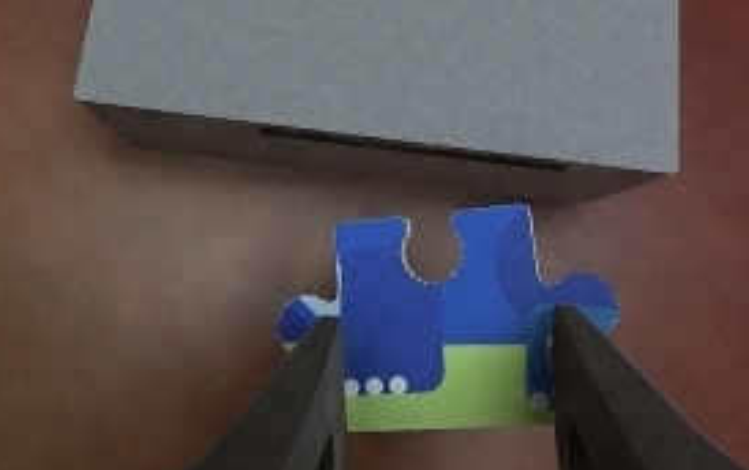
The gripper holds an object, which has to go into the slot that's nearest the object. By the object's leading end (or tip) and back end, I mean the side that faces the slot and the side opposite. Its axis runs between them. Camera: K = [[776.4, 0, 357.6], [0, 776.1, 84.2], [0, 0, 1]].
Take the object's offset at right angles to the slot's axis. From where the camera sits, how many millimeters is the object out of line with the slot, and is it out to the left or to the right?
3.4 mm, to the right
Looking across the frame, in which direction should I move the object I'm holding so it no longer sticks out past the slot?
To the left.
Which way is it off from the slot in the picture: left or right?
Right
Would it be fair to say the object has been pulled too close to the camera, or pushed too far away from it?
pulled
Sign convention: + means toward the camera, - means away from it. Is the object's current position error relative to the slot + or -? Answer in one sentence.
The error is +.
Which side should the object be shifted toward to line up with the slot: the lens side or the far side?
the far side
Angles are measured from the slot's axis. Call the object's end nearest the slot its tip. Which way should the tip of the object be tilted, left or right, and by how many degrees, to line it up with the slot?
Right, 10 degrees
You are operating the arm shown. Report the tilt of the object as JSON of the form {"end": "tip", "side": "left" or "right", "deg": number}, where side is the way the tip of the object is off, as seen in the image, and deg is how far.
{"end": "tip", "side": "left", "deg": 10}
